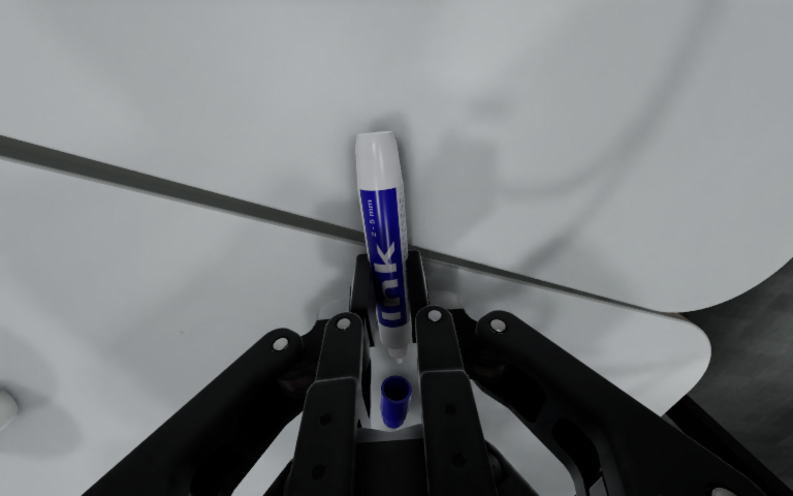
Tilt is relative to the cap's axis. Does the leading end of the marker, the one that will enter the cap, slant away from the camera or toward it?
away

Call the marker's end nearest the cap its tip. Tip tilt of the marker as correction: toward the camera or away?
As correction, the tip should be tilted 3° toward the camera.

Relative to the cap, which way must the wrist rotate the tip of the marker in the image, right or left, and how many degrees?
Left, 9 degrees

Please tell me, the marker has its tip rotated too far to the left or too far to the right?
Too far to the right.

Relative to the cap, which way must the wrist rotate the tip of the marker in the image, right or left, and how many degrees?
Left, 9 degrees
